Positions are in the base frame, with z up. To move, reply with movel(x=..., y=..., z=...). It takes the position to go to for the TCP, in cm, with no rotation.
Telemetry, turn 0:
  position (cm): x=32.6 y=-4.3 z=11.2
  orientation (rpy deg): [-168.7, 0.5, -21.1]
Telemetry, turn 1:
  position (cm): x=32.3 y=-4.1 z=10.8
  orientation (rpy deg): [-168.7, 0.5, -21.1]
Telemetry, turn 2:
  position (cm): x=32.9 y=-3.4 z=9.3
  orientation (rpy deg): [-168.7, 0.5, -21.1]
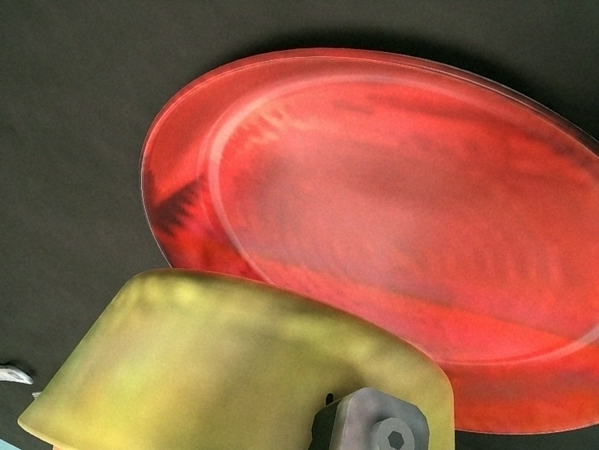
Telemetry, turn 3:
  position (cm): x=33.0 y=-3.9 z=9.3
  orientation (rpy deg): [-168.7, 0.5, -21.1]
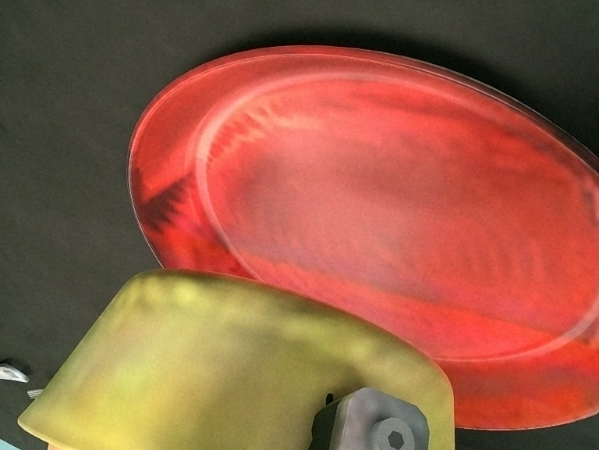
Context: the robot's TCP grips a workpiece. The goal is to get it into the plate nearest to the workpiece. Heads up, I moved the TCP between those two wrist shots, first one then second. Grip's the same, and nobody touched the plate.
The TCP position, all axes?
x=33.0 y=-3.9 z=9.3
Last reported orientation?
[-168.7, 0.5, -21.1]
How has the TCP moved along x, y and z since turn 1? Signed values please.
x=0.7 y=0.2 z=-1.5
